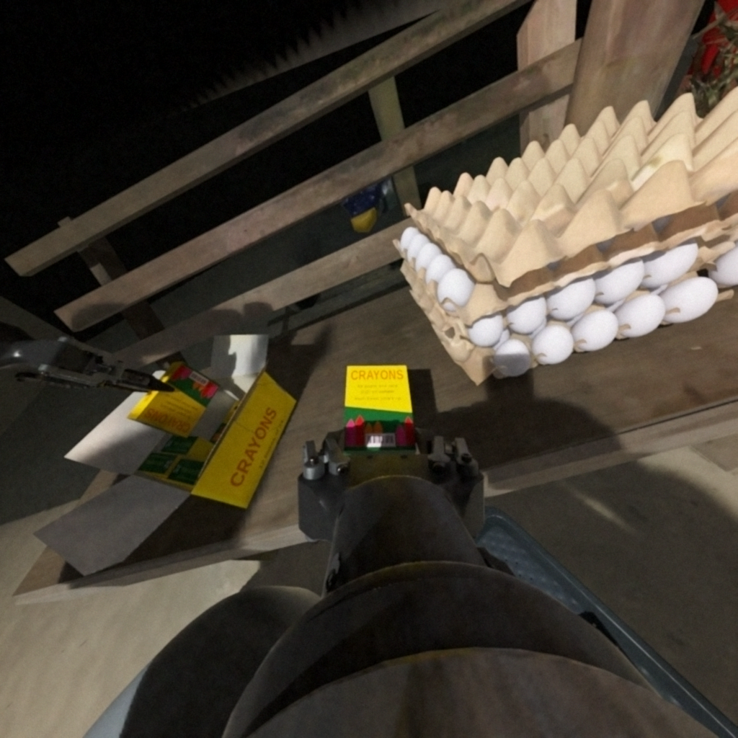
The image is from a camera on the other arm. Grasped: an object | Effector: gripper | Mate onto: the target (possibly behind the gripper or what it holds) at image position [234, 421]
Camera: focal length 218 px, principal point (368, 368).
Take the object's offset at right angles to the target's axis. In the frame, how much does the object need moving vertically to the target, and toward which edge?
10.4 mm, toward the top edge
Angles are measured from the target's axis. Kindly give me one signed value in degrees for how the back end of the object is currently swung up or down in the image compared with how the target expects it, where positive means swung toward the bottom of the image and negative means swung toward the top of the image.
+3°
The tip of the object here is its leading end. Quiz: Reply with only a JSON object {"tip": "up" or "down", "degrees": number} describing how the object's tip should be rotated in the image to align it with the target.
{"tip": "down", "degrees": 3}
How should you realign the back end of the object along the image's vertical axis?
Tilt it up
